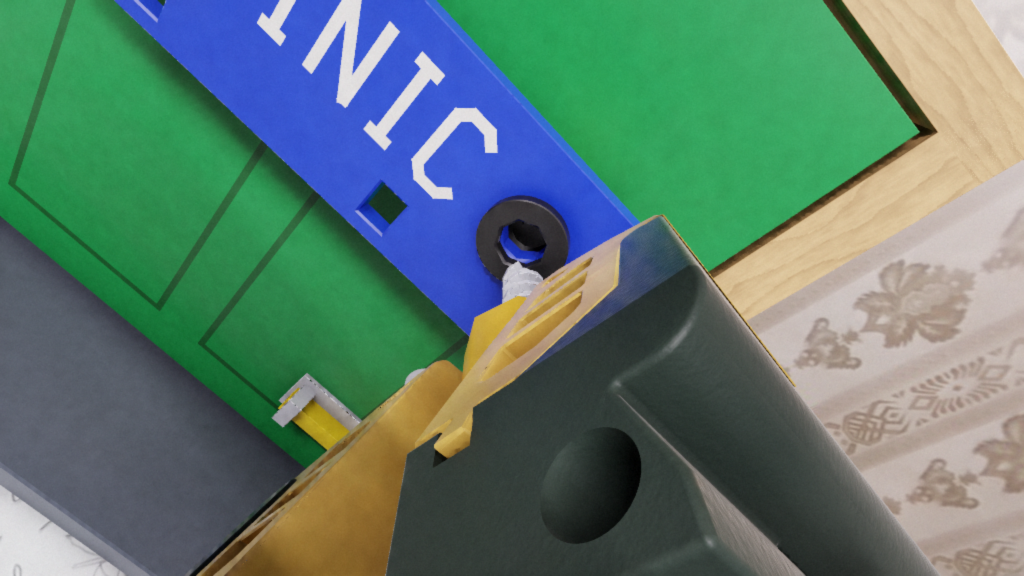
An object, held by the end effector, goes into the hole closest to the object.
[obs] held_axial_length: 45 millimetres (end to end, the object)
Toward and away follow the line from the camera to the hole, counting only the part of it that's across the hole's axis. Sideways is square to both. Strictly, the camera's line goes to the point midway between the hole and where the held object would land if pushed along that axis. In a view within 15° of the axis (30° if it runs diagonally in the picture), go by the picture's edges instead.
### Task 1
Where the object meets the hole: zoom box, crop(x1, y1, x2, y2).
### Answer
crop(440, 180, 600, 340)
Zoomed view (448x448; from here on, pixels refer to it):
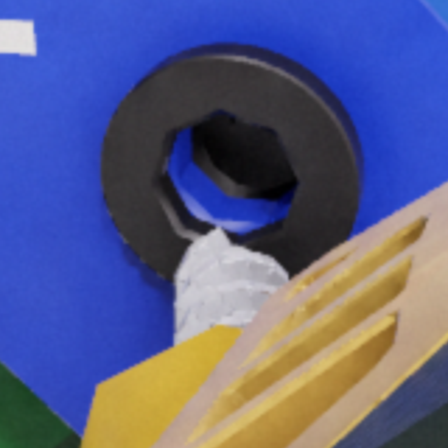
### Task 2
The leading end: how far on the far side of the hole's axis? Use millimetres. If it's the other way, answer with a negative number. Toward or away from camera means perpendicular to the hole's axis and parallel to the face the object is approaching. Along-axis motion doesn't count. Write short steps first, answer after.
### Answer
Leading end at x=230, y=272, hole at x=226, y=184
Gap along the axis ≈ 2.3 mm
Pushed straight in, it lands at x=236, y=261
Its miss has a component of 63.3 px farther from the camera
Scale that way ≈ 9.76 px/mm
Offset = 63.3 / 9.76 = 6.5 mm
Final answer: 6.5
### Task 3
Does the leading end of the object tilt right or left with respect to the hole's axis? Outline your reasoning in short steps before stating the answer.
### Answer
Leading end at x=230, y=272
10 mm back along its center line: x=234, y=332
If it were straight, that would be at x=204, y=324
The difference has a component of 29.8 px right
At about 11.78 px/mm, that's 29.8 / 11.78 = 2.5 mm
Its tail end leans asin(2.5 / 10) = 14° that way, so its leading end points left
Final answer: left
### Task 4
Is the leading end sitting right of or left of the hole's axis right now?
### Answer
right
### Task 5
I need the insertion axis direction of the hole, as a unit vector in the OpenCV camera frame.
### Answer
[0.24, -0.45, 0.86]
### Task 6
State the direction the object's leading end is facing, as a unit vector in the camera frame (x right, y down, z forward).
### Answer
[-0.01, -0.53, 0.85]
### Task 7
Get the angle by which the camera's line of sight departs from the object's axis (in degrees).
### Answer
31 degrees
